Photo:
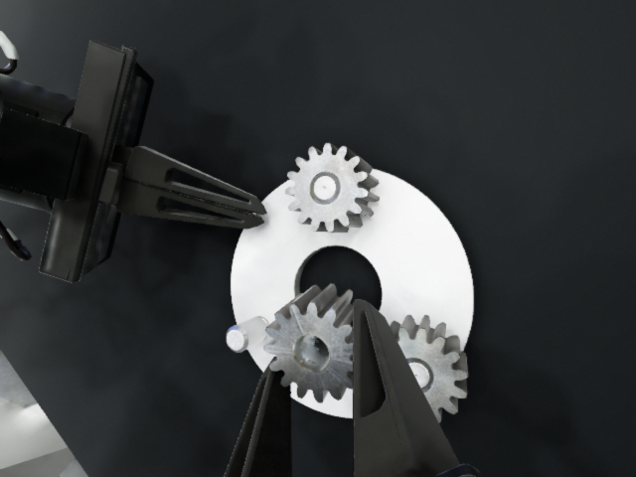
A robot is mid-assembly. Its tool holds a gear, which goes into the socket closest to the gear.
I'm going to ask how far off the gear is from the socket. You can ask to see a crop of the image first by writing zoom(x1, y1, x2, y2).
zoom(170, 207, 440, 477)
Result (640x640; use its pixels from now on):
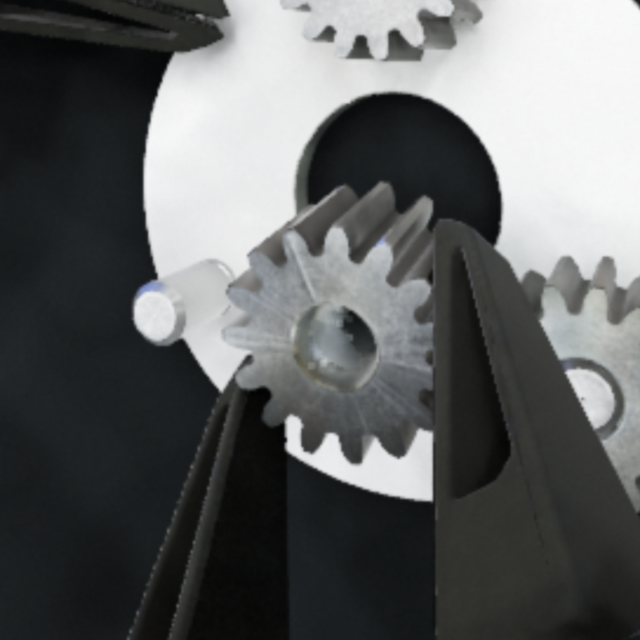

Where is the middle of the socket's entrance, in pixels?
(392, 201)

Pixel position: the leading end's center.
(381, 285)

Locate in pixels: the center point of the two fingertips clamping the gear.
(351, 299)

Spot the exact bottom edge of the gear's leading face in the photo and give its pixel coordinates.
(385, 386)

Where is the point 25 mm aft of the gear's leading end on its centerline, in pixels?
(336, 344)

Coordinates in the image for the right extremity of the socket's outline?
(502, 208)

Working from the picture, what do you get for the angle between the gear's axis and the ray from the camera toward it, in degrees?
29°

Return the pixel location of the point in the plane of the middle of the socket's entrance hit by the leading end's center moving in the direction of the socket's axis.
(420, 255)

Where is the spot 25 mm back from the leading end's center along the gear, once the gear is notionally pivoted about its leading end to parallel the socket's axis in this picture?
(331, 324)

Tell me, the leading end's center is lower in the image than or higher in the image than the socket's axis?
Lower

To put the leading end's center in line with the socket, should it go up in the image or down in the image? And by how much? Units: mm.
Up, 11.9 mm

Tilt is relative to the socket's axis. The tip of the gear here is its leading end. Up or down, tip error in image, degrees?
Up 8°

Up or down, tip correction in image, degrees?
Down 8°

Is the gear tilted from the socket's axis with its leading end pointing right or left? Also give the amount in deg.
Left, 2°
